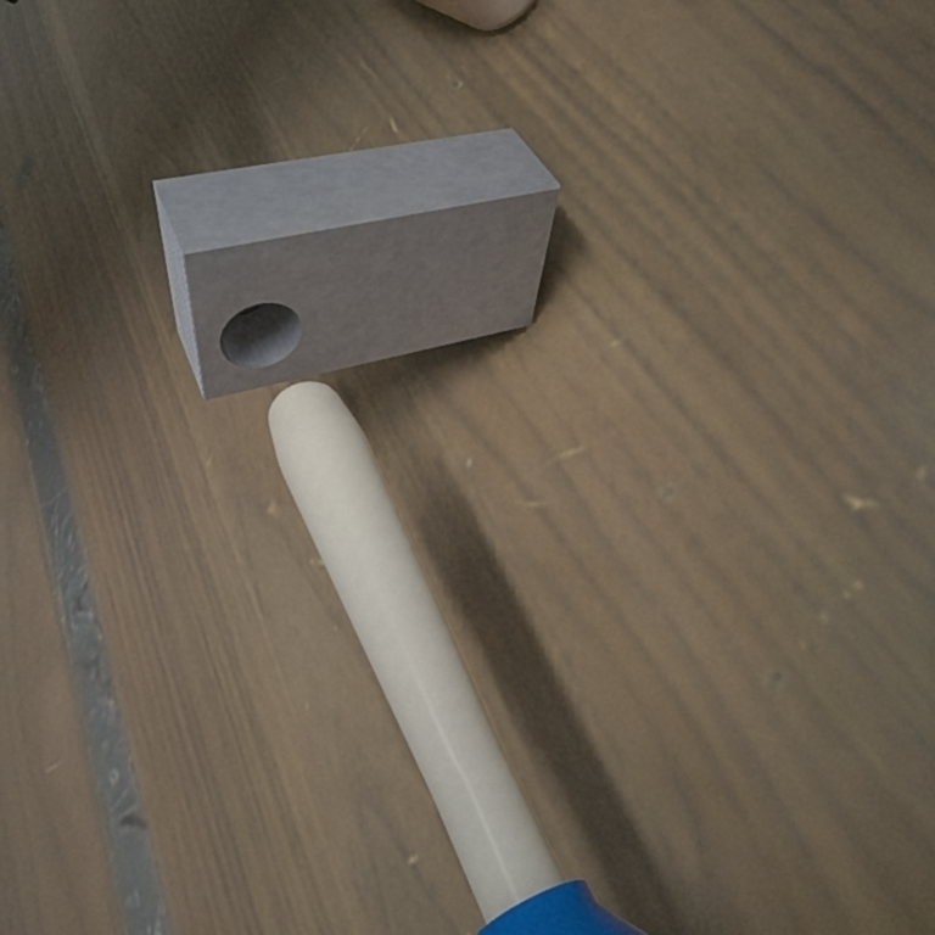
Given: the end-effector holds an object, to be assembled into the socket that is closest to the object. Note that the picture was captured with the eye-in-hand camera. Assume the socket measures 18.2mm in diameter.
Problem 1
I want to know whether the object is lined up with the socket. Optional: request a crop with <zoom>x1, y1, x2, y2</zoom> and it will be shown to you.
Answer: <zoom>110, 250, 570, 710</zoom>
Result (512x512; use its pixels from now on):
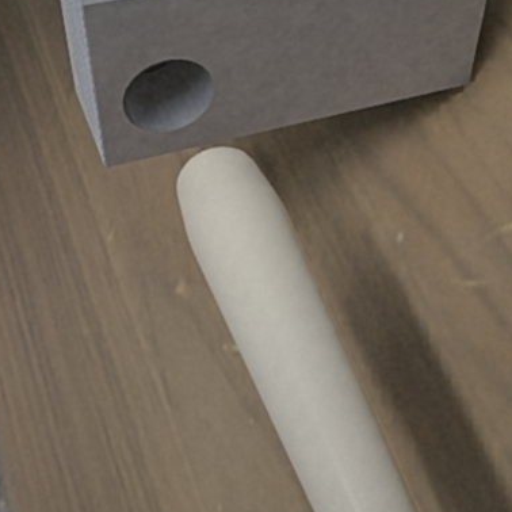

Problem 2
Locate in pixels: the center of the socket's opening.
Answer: [169, 96]

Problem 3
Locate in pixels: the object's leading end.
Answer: [212, 169]

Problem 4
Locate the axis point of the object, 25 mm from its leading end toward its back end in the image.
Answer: [258, 272]

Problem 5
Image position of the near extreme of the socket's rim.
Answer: [154, 64]

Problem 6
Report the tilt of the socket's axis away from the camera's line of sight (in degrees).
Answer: 44.0

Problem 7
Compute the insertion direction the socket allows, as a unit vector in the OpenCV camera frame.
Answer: [-0.42, -0.72, 0.55]

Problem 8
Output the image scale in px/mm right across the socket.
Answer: 5.2

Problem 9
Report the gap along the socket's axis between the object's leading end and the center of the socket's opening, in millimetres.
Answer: 26.0

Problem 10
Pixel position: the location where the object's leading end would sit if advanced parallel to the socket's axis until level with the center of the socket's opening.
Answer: [169, 76]

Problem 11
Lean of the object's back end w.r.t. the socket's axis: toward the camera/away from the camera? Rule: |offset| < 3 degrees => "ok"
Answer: ok

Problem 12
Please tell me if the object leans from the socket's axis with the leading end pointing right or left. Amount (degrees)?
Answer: 0.7 degrees right

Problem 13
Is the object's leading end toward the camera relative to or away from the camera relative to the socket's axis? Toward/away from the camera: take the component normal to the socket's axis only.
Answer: Toward

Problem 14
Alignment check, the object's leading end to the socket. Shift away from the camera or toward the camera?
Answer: Away

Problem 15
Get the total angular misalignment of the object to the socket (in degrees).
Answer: 1.4
